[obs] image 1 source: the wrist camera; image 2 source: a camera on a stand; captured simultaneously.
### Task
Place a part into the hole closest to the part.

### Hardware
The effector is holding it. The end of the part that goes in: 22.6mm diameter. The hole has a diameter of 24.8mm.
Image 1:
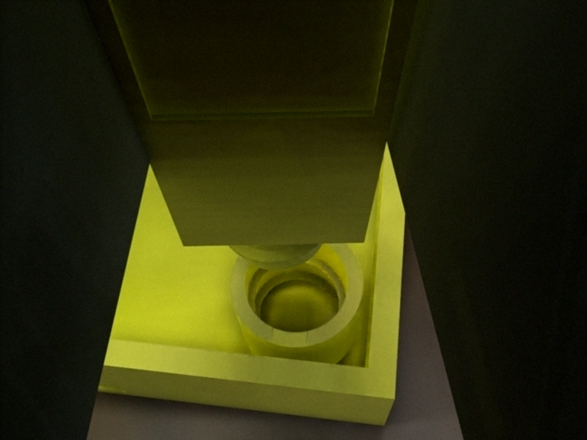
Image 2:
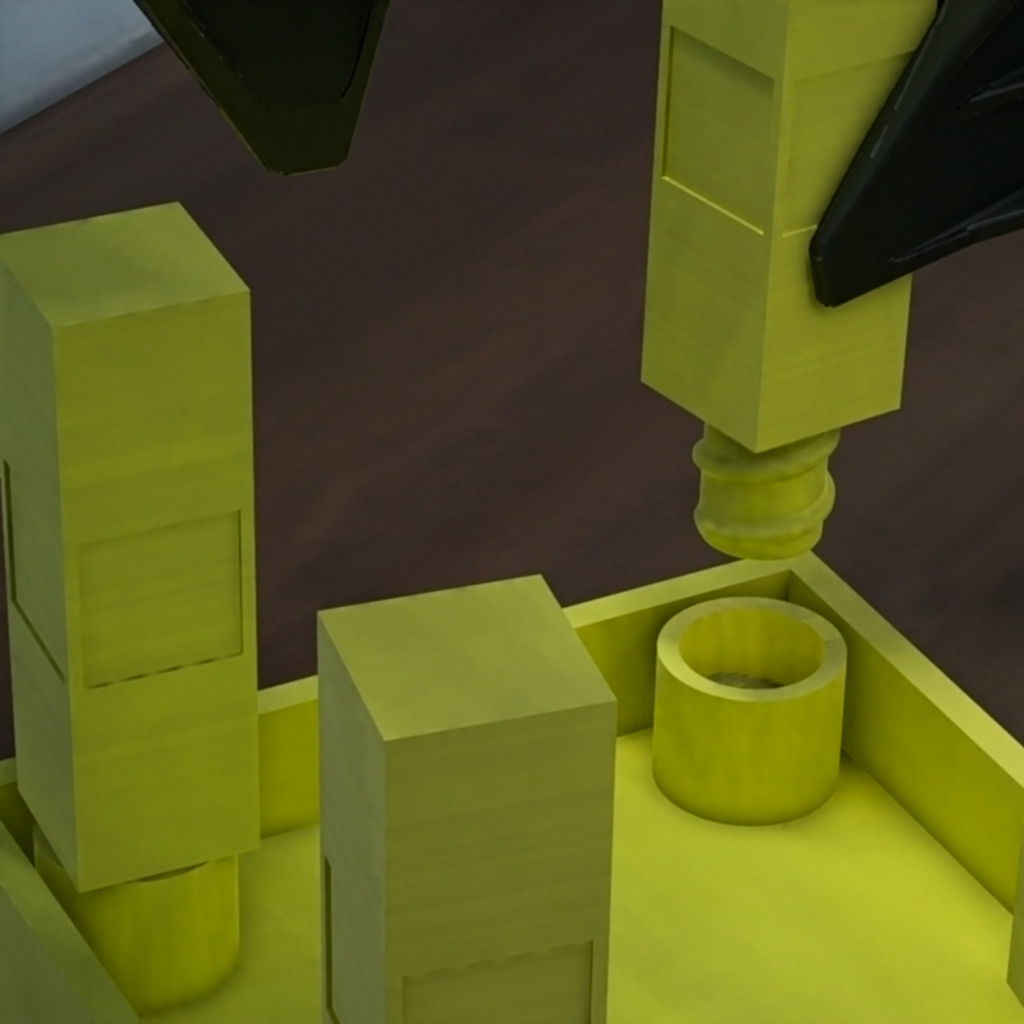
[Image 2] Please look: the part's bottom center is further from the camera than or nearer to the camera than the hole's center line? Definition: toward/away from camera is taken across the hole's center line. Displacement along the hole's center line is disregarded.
Nearer

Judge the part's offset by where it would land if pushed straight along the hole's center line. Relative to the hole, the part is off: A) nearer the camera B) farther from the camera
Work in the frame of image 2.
A

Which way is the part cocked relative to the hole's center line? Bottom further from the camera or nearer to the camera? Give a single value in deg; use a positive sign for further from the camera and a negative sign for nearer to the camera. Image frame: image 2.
-3

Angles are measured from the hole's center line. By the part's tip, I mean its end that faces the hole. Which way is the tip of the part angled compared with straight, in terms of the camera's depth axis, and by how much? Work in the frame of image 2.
Toward the camera, 3°

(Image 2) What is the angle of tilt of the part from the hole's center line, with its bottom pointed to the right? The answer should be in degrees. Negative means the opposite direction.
-1
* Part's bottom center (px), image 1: (278, 226)
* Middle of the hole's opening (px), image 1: (296, 282)
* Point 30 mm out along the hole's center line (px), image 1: (290, 225)
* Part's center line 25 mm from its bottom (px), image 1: (274, 166)
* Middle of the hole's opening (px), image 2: (752, 648)
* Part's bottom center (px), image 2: (758, 531)
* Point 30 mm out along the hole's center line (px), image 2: (760, 496)
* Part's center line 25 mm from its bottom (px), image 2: (768, 395)
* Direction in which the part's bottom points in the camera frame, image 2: [-0.04, 0.88, 0.48]
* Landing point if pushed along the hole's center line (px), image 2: (751, 659)
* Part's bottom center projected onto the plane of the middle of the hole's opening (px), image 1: (284, 274)
